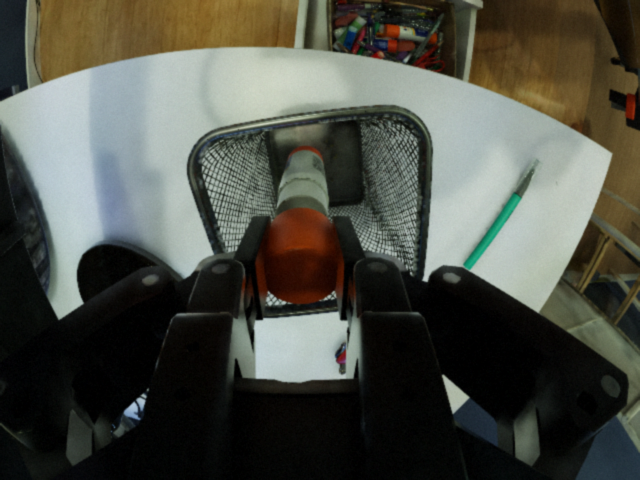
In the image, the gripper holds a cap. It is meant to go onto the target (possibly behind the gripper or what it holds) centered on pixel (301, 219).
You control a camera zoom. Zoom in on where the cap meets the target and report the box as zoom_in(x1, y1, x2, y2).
zoom_in(220, 170, 380, 330)
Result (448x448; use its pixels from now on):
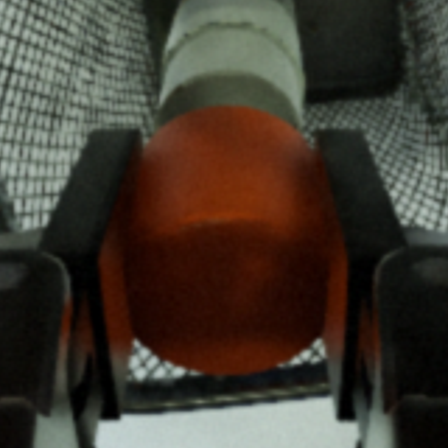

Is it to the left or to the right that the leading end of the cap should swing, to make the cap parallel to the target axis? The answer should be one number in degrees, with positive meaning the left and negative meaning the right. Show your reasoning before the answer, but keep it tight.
Leading end at [228, 186]
20 mm back along its center line: [226, 277]
If it were straight, that would be at [223, 267]
The difference has a component of 3.0 px to the right
At about 7.98 px/mm, that's 3.0 / 7.98 = 0.4 mm
Its rear end leans asin(0.4 / 20) = 1° that way, so its leading end points to the left
Answer: -1

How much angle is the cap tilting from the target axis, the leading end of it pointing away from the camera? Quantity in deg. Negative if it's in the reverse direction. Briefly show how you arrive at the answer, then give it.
If it were straight, the cap would be seen about 30° from end-on
It's seen about 35° from end-on
Its rear end leans 35 - 30 = 5° further from the camera, so its leading end points nearer to the camera
Answer: -5

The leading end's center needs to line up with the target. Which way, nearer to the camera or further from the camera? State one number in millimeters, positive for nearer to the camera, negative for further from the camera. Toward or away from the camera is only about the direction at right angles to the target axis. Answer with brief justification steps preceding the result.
Leading end at [228, 186], target at [227, 139]
Gap along the axis ≈ 11.8 mm
Pushed straight on, it lands at [230, 149]
Its miss has a component of 9.0 px further from the camera
Scale that way ≈ 5.6 px/mm
Offset = 9.0 / 5.6 = 1.6 mm
Answer: 1.6

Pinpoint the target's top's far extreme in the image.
[223, 204]

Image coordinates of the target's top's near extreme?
[231, 69]

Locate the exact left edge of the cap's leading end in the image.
[134, 181]

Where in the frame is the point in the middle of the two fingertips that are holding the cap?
[227, 193]

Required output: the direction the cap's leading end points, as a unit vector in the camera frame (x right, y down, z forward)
[-0.04, -0.59, 0.81]
